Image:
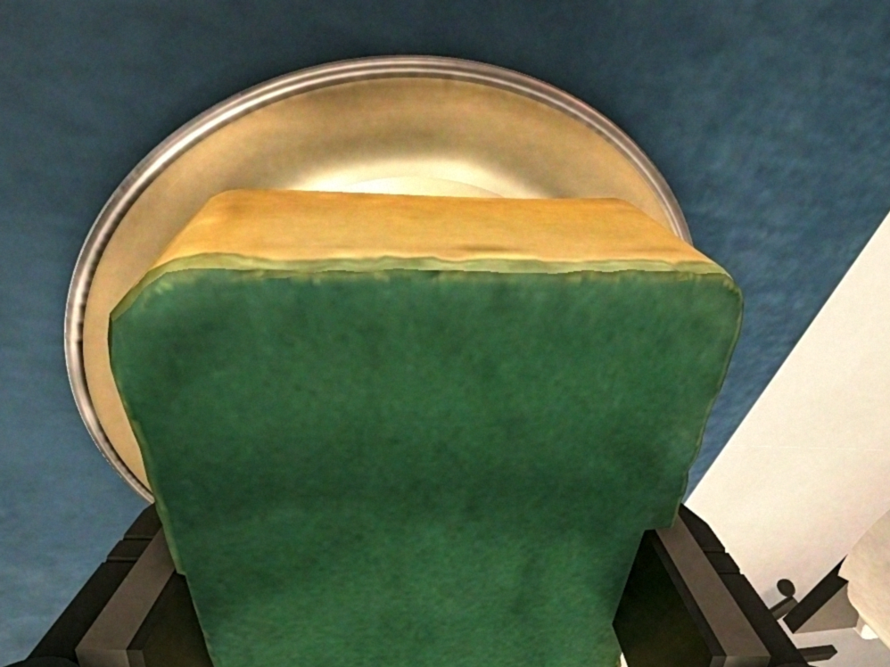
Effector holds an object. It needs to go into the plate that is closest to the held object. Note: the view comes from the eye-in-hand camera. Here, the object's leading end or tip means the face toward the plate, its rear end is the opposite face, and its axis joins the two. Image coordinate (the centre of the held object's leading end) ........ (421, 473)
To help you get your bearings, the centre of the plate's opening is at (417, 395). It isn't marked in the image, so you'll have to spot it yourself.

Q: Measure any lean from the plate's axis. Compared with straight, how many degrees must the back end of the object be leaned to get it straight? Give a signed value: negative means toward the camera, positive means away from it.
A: +5°
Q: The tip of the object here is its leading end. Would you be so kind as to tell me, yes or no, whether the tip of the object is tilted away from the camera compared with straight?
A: Yes
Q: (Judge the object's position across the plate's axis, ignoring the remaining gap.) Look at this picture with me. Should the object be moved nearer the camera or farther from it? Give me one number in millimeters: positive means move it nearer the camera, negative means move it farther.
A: -1 mm
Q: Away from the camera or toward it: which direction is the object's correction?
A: Away from the camera.
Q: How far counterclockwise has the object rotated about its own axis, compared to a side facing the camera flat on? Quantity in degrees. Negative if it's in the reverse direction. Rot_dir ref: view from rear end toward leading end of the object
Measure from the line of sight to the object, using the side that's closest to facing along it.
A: -10
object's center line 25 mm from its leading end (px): (442, 588)
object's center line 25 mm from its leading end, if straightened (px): (444, 596)
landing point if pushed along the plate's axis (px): (407, 394)
